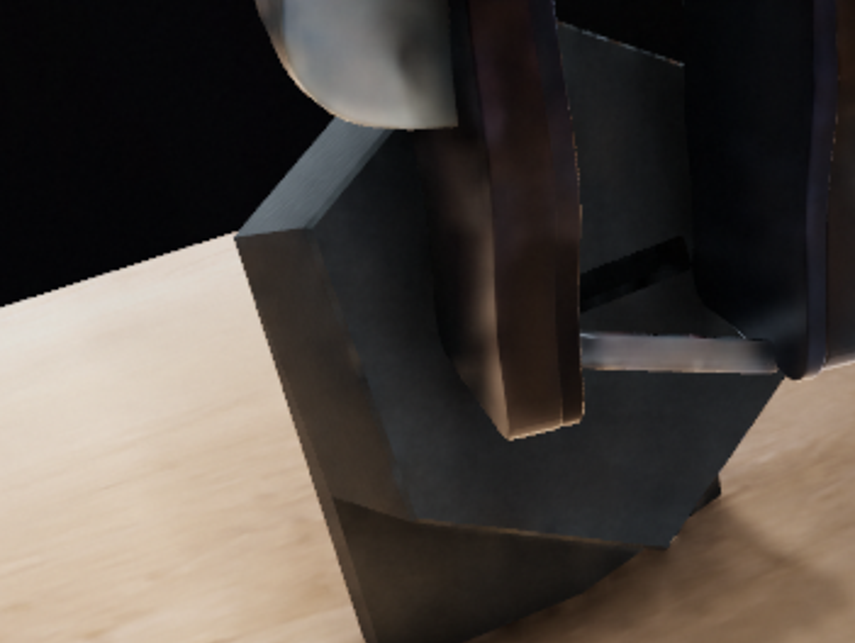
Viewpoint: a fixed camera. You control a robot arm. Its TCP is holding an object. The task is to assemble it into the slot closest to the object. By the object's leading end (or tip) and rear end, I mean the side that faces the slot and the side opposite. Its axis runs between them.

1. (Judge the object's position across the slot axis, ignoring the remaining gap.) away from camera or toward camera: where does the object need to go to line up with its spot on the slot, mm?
away from camera, 1.3 mm
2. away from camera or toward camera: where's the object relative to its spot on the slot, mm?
toward camera, 1.3 mm
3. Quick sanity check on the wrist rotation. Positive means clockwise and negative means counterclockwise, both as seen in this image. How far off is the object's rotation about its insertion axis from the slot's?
22°
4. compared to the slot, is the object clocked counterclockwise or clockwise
clockwise
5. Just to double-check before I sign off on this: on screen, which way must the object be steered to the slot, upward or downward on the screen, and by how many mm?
Upward, 5.3 mm
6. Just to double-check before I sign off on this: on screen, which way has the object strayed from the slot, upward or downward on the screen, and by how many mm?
Downward, 5.3 mm
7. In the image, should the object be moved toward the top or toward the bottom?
Top
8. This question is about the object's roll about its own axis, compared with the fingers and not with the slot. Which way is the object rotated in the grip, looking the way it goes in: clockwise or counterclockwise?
clockwise
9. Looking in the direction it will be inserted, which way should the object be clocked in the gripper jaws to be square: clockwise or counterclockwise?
Counterclockwise
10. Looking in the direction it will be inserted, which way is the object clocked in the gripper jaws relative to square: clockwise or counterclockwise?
Clockwise
